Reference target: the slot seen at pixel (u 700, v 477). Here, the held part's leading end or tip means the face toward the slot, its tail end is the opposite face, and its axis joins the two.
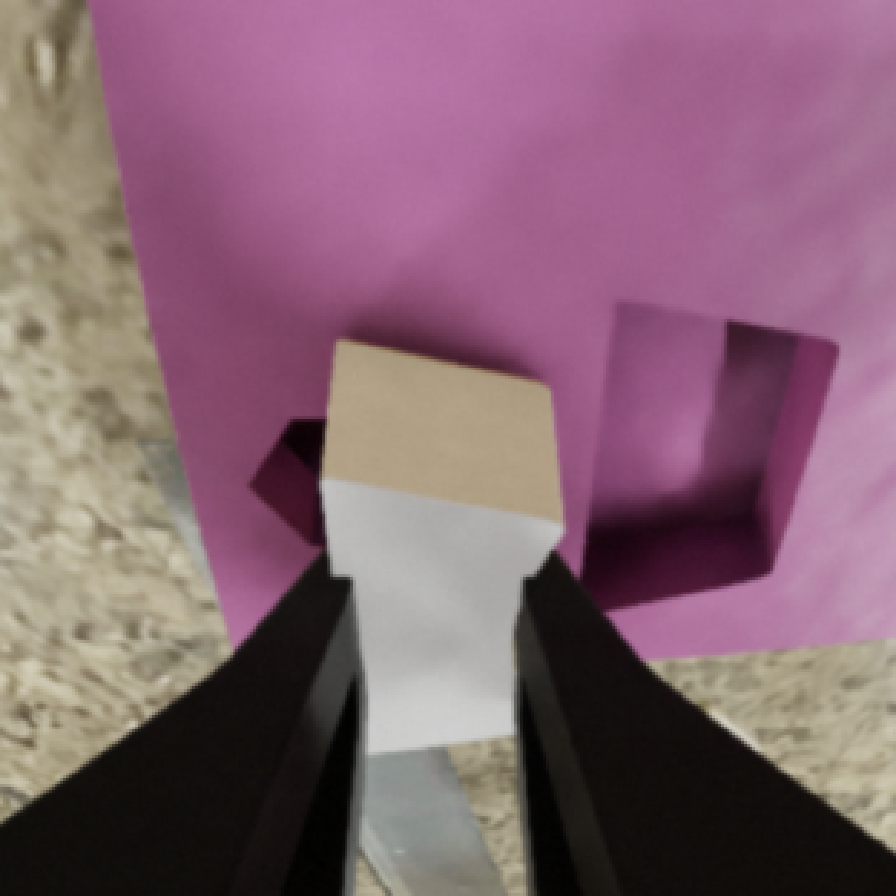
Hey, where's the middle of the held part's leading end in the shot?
(447, 505)
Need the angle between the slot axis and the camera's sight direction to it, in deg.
50 deg
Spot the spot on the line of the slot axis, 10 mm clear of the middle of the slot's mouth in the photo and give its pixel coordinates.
(716, 548)
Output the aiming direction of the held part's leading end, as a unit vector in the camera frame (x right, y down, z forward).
[-0.02, -0.58, 0.82]
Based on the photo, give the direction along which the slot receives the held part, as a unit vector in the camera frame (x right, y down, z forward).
[-0.03, -0.59, 0.81]
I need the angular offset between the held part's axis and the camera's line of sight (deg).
49 deg
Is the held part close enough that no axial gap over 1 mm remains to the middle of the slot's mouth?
yes
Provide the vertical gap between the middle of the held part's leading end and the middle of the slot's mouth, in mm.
1.0 mm
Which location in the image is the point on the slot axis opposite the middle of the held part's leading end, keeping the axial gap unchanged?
(701, 484)
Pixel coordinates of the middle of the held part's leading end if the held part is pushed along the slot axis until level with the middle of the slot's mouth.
(447, 499)
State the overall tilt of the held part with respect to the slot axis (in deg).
1 deg
